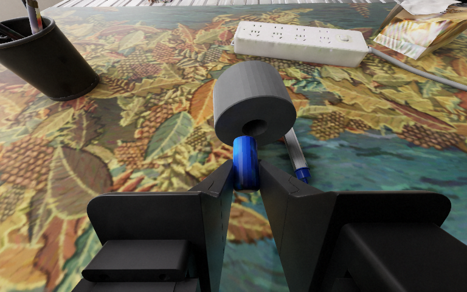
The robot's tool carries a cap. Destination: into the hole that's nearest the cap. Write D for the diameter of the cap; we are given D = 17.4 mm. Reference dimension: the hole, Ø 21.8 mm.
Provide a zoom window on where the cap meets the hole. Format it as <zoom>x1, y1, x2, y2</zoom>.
<zoom>180, 90, 300, 210</zoom>
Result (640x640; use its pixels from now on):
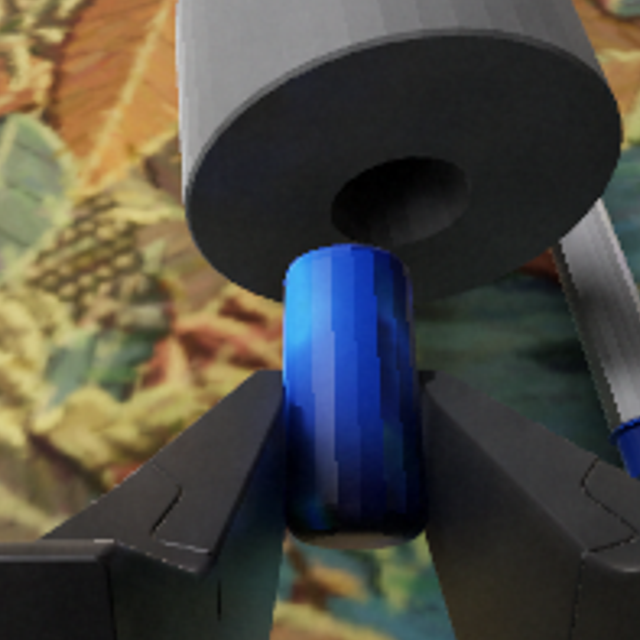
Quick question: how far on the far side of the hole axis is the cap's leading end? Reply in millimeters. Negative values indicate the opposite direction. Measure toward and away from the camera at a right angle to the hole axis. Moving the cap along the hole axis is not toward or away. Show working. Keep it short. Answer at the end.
Leading end at [347, 274], hole at [401, 204]
Gap along the axis ≈ 14.2 mm
Pushed straight in, it lands at [333, 194]
Its miss has a component of 24.1 px nearer to the camera
Scale that way ≈ 3.98 px/mm
Offset = 24.1 / 3.98 = 6.1 mm
Final answer: -6.1
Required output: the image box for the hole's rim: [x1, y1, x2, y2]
[330, 157, 471, 245]
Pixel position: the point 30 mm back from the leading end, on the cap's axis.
[354, 489]
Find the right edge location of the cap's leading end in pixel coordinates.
[410, 268]
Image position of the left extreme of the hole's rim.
[330, 219]
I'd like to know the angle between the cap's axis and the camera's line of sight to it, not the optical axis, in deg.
62°
